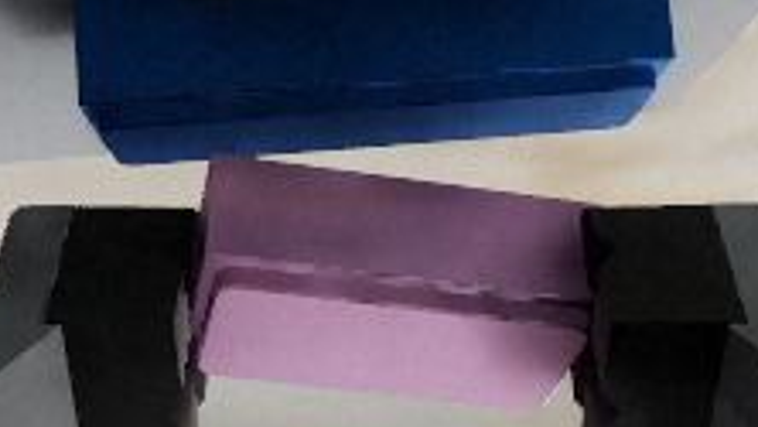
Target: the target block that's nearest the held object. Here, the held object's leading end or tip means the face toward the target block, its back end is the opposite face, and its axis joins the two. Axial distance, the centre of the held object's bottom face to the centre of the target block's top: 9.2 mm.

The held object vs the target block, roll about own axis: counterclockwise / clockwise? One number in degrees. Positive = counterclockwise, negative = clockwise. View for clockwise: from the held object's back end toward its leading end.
-12
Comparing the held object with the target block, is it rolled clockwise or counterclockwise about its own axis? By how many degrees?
clockwise, 12 degrees
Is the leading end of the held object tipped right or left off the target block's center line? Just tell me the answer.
right
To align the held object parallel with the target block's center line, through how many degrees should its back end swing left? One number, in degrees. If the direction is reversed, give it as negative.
-4
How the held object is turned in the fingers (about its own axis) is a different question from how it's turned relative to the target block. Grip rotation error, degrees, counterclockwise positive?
-13°
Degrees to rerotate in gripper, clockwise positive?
-13°
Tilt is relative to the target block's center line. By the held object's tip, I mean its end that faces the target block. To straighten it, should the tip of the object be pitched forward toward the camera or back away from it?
The tip should be pitched forward toward the camera.
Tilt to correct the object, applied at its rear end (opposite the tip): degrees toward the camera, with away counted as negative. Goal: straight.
-26°
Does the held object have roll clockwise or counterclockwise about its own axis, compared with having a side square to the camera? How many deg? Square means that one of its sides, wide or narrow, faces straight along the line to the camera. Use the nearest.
clockwise, 14 degrees
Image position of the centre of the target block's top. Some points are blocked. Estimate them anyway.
[375, 129]
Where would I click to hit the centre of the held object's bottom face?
[387, 235]
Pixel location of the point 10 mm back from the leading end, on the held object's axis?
[388, 336]
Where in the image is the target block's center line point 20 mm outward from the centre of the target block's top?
[395, 363]
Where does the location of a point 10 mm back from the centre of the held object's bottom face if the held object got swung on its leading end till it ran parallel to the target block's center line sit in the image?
[397, 353]
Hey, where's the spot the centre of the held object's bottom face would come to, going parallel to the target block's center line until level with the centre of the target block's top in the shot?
[378, 128]
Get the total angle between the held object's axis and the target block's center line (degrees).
26 degrees
